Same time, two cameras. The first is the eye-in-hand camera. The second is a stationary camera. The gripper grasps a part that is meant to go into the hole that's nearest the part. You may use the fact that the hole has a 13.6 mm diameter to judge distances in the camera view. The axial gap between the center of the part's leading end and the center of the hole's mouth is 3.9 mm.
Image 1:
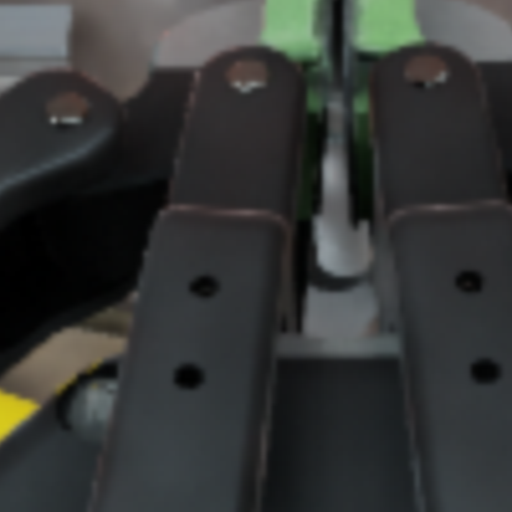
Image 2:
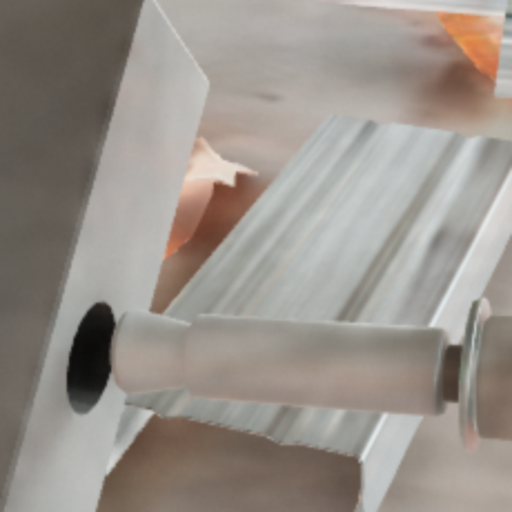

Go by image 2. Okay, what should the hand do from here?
Swing the part's rear end 8° down in the image, pivoting on its leading end. Shift the part 1.5 mm down in the image and 2.7 mm away from the camera. Then slide it straight in.
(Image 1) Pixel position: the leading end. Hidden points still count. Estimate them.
(345, 260)
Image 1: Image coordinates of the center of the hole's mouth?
(333, 265)
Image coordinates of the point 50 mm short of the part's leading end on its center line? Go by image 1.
(341, 66)
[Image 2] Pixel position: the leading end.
(116, 350)
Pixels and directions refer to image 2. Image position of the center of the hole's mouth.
(92, 358)
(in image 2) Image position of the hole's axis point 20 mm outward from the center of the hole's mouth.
(251, 392)
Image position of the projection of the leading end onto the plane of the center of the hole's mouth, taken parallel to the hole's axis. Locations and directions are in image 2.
(86, 344)
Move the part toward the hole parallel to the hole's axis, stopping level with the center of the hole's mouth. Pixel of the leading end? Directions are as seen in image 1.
(344, 275)
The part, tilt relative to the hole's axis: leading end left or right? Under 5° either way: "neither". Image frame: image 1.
neither
